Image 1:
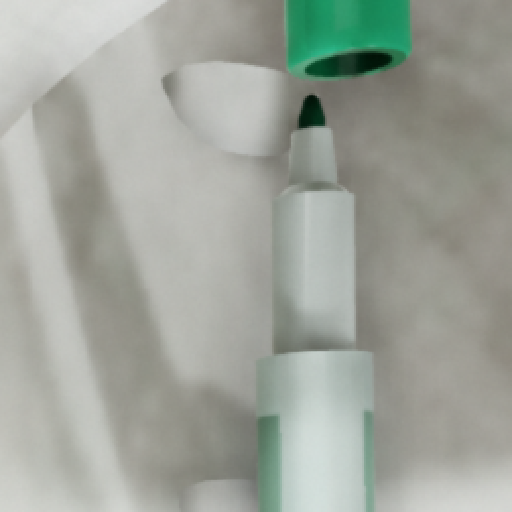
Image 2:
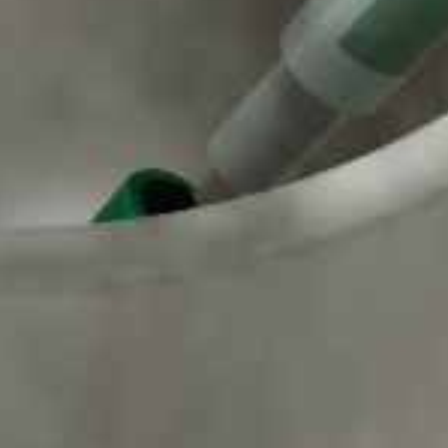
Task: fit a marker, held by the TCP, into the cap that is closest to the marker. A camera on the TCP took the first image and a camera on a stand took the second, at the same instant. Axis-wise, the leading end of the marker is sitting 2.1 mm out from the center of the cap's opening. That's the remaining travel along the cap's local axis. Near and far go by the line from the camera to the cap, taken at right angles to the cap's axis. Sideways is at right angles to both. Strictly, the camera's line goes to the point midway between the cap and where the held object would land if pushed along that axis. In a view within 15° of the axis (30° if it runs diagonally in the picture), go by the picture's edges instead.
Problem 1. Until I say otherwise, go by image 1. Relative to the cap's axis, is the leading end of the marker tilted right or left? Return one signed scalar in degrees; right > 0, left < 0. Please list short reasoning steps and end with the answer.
Leading end at (311, 94)
30 mm back along its center line: (314, 459)
If it were straight, that would be at (323, 459)
The difference has a component of 8.9 px left
At about 11.89 px/mm, that's 8.9 / 11.89 = 0.7 mm
Its tail end leans asin(0.7 / 30) = 1° that way, so its leading end points right
=> 1
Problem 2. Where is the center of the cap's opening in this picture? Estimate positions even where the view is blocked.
(348, 64)
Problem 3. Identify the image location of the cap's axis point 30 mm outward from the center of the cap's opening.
(358, 431)
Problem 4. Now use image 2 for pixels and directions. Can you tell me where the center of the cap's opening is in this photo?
(174, 210)
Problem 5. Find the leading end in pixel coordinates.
(190, 221)
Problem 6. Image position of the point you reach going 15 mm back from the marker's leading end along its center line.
(286, 116)
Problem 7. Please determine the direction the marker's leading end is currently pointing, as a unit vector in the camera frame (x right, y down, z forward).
[-0.45, 0.62, 0.64]
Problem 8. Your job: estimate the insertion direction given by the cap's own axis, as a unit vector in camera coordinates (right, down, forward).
[-0.46, 0.63, 0.62]
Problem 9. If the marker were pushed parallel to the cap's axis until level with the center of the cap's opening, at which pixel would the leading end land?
(178, 235)
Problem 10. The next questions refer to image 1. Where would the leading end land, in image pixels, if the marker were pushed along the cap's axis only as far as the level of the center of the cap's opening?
(310, 68)
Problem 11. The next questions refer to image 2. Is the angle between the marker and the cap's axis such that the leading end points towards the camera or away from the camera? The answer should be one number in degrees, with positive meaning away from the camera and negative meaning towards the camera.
2
